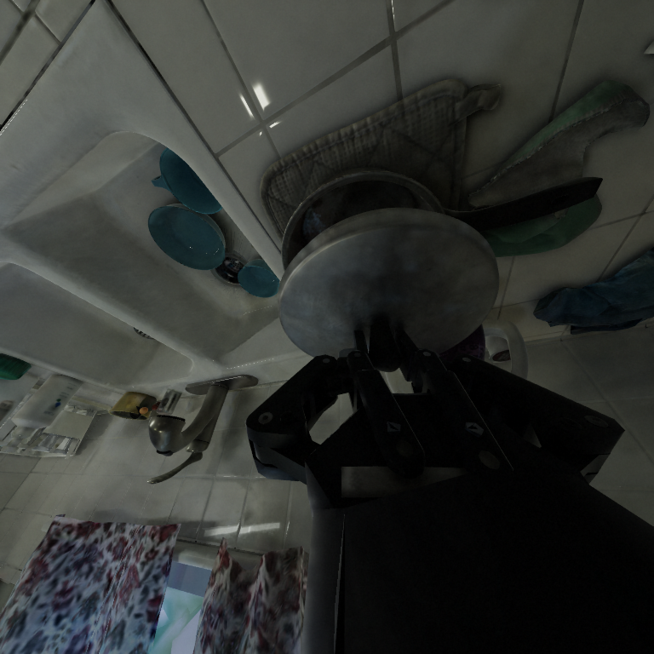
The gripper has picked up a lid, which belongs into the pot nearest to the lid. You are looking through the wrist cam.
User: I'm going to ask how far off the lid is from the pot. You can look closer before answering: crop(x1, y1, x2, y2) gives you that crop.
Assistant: crop(220, 60, 620, 460)
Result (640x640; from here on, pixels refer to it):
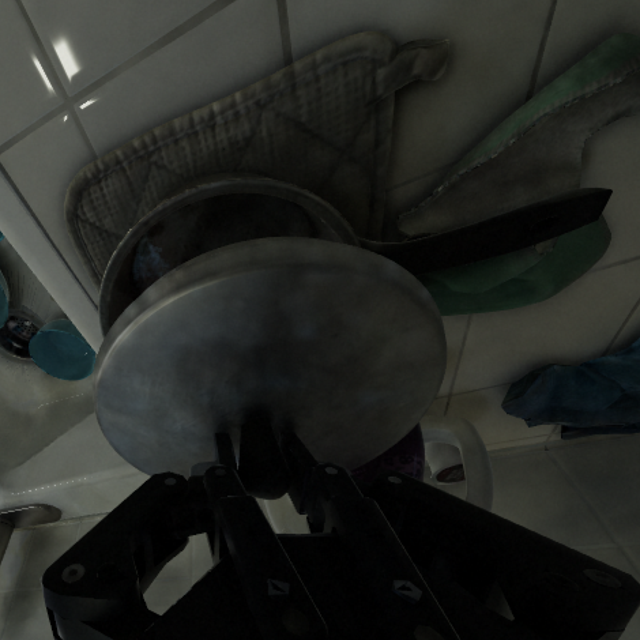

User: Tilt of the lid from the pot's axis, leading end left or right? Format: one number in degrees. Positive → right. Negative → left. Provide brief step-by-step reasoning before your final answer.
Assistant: Leading end at (250, 386)
50 mm back along its center line: (264, 470)
If it were straight, that would be at (262, 469)
The difference has a component of 2.5 px right
At about 2.4 px/mm, that's 2.5 / 2.4 = 1.0 mm
Its back end leans asin(1.0 / 50) = 1° that way, so its leading end points left
Final answer: -1

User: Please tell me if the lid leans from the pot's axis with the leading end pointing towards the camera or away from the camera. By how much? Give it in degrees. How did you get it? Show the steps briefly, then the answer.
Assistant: If it were straight, the lid would be seen about 46° from end-on
It's seen about 46° from end-on
Its back end leans 46 - 46 = 0°
Final answer: 0°

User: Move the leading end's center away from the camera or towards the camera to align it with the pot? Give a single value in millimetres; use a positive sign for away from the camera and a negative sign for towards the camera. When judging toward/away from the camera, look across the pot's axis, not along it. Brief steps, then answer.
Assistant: Leading end at (250, 386), pot at (228, 328)
Gap along the axis ≈ 60.0 mm
Pushed straight in, it lands at (241, 318)
Its miss has a component of 7.9 px towards the camera
Scale that way ≈ 1.33 px/mm
Offset = 7.9 / 1.33 = 5.9 mm
Final answer: 5.9
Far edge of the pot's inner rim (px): (239, 407)
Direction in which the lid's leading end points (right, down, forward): [0.02, -0.79, 0.61]
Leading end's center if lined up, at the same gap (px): (235, 396)
